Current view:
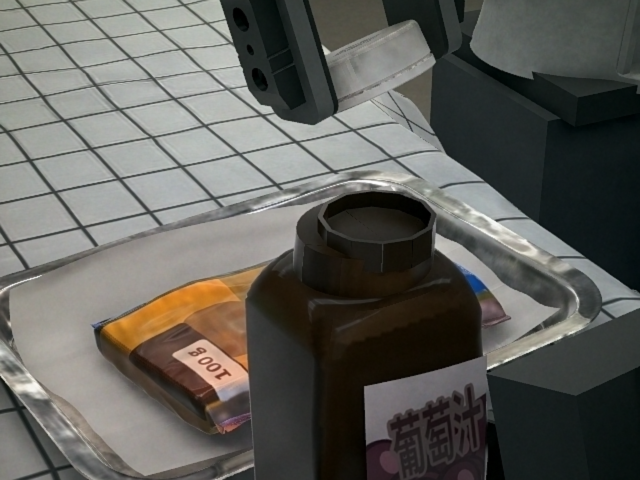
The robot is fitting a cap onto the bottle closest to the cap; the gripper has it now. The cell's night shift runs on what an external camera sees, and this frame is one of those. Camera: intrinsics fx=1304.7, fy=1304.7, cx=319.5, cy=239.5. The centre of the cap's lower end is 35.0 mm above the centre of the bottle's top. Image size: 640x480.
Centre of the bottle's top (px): [377, 215]
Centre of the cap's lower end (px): [369, 91]
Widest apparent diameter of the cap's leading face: 144 px
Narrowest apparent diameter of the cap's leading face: 14 px
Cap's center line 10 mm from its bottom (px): [354, 57]
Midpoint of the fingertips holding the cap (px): [364, 62]
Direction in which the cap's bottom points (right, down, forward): [0.41, 0.89, 0.18]
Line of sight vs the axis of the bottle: 63 degrees
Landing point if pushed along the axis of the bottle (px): [367, 207]
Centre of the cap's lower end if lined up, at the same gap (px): [380, 98]
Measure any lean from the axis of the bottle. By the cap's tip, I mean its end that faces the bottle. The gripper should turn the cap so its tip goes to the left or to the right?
So the tip goes to the left.
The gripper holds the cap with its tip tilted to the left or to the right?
The tip is tilted to the right.
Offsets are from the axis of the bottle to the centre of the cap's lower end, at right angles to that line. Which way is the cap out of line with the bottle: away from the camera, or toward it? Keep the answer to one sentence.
It is out of line away from the camera.
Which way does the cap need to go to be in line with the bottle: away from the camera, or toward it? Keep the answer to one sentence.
It needs to go toward the camera.
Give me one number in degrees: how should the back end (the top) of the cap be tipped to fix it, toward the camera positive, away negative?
+16°
